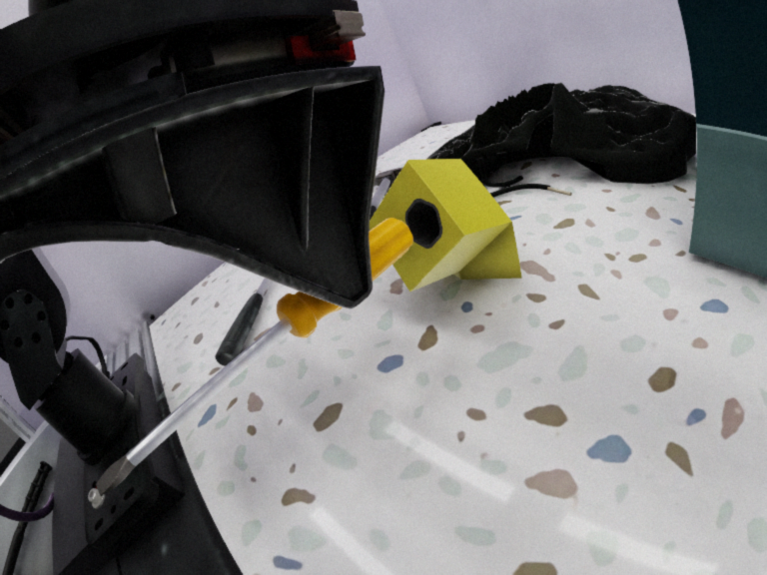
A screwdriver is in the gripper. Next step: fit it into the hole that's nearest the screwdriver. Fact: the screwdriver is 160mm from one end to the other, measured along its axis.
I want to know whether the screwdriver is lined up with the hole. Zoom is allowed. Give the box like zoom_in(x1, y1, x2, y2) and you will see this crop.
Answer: zoom_in(240, 170, 470, 400)
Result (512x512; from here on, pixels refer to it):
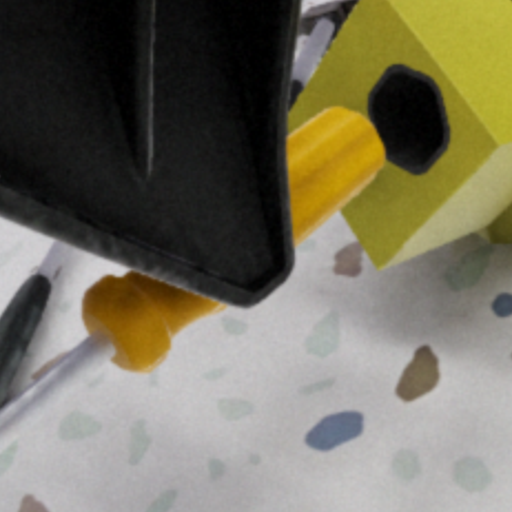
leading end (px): [354, 141]
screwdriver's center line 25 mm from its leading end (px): [277, 202]
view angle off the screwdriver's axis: 48 deg
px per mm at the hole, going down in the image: 4.4
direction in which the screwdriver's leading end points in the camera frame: [0.61, -0.56, 0.55]
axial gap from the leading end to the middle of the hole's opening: 18 mm
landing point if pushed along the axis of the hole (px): [411, 127]
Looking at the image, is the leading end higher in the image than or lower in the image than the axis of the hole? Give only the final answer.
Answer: lower
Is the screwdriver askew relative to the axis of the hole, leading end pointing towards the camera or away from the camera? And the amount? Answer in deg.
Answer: 3 deg away
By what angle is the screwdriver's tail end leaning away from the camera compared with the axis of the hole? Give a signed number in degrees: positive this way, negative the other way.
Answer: -3
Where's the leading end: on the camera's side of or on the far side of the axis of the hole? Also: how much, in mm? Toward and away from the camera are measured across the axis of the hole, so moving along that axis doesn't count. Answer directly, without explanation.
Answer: 1 mm to the camera's side
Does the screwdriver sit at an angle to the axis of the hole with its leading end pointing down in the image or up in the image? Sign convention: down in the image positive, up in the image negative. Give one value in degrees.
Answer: -18
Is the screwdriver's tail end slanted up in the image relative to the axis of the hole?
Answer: no
